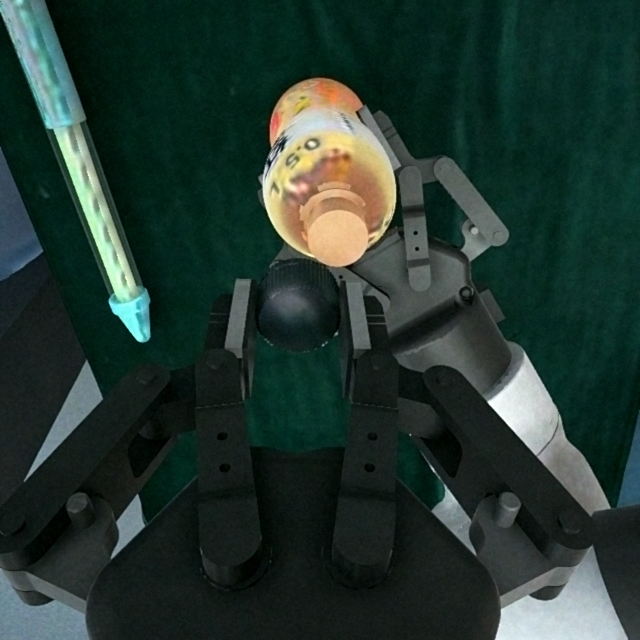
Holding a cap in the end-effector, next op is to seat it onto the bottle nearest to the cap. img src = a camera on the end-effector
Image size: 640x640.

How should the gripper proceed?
Tilt the cap's rear end 3.4° nearer to the camera, pivoting on its leading end. Move the cap 17.2 mm to the right and 4.9 mm nearer to the camera. Then guide it straight on.
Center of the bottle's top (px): [338, 239]
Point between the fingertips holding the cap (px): [297, 311]
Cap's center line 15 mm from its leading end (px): [298, 318]
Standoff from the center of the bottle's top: 33.3 mm
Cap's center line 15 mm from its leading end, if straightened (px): [298, 315]
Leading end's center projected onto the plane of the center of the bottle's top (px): [297, 254]
